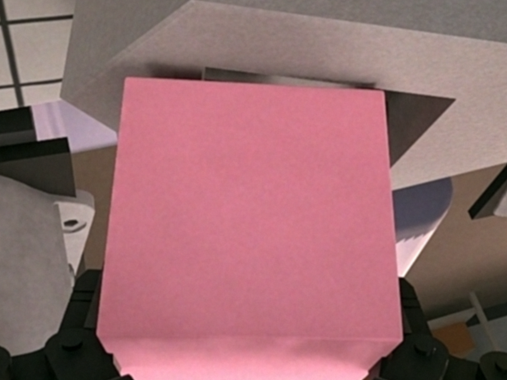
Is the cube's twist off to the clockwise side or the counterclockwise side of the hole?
counterclockwise
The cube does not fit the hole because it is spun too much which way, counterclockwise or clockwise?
counterclockwise
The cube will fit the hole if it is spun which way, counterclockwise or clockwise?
clockwise
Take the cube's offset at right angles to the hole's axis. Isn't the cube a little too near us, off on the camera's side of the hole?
Yes
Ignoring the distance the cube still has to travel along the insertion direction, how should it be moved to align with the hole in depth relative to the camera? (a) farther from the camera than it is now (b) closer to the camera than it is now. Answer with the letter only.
a
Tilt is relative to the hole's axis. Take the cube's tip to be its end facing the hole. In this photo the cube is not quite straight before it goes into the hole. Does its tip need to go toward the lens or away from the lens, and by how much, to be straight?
Toward the lens, 9°
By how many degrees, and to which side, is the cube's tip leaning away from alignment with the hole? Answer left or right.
4 degrees, left
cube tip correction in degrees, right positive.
4
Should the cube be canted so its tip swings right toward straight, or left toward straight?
Right
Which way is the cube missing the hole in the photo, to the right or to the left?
It's missing it to the left.
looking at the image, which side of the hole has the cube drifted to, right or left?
left
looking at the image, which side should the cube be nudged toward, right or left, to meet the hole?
right
